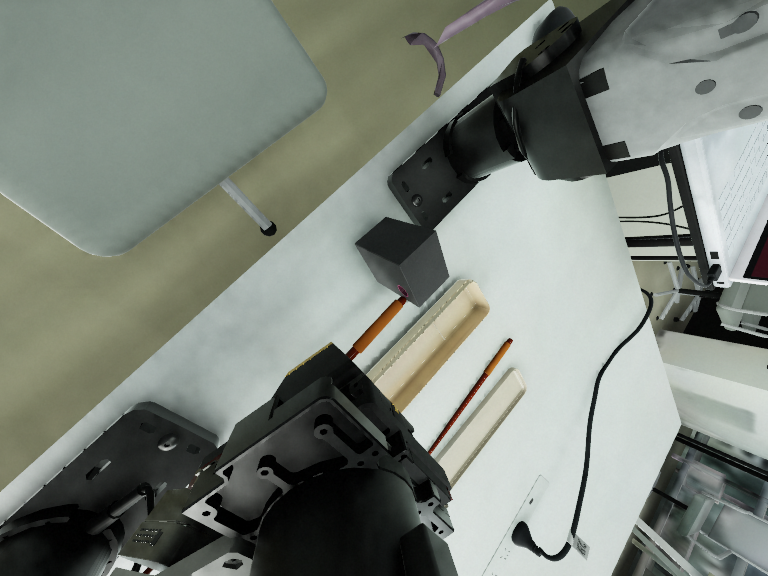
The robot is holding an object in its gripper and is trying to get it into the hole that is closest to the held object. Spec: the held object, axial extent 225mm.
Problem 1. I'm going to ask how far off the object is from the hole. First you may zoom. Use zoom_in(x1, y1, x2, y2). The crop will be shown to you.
zoom_in(350, 260, 450, 360)
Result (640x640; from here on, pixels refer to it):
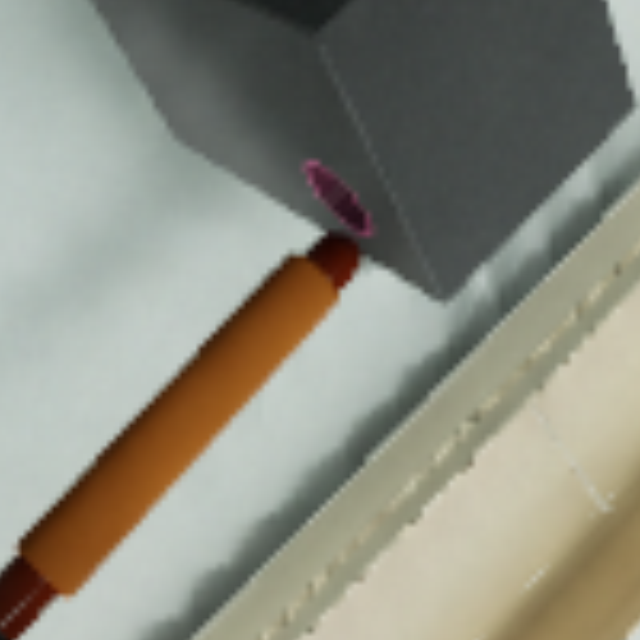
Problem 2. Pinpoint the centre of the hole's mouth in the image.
[338, 198]
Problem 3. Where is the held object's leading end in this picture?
[349, 242]
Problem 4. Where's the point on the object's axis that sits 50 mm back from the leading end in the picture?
[95, 514]
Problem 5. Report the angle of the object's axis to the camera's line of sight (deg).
66°
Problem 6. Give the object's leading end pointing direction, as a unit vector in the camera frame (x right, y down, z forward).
[0.66, -0.65, 0.38]
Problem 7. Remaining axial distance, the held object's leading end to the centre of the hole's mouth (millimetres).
1.1 mm
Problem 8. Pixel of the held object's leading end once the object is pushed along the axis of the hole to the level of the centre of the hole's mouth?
[354, 237]
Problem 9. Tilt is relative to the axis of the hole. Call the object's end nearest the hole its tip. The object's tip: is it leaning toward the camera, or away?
away
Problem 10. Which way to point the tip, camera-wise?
Toward the camera.
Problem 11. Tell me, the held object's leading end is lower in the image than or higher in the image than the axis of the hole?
lower
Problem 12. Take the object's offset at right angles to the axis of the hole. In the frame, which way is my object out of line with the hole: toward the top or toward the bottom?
bottom
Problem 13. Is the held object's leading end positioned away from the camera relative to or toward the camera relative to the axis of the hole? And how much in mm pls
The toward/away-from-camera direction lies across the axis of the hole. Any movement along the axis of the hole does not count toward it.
Unclear from this view: somewhere between 2.0 mm toward and 11.0 mm away. I'd look again from closer, or from another side.
